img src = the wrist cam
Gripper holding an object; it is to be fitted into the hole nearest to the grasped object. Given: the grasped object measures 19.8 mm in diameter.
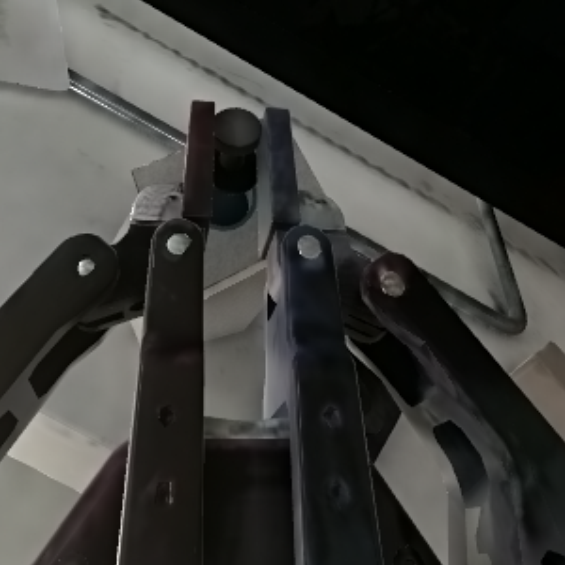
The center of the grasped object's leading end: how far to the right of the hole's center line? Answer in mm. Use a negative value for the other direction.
0.5

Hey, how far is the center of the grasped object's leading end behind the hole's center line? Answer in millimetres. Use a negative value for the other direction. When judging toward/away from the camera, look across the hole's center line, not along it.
3.3

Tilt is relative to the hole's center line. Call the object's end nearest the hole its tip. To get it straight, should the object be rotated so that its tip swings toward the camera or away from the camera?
Away from the camera
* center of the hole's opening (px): (224, 196)
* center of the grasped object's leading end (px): (230, 170)
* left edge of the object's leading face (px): (201, 164)
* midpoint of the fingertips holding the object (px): (237, 124)
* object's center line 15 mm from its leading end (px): (234, 140)
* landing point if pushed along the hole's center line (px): (227, 187)
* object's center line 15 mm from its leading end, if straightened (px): (233, 153)
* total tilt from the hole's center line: 17 degrees
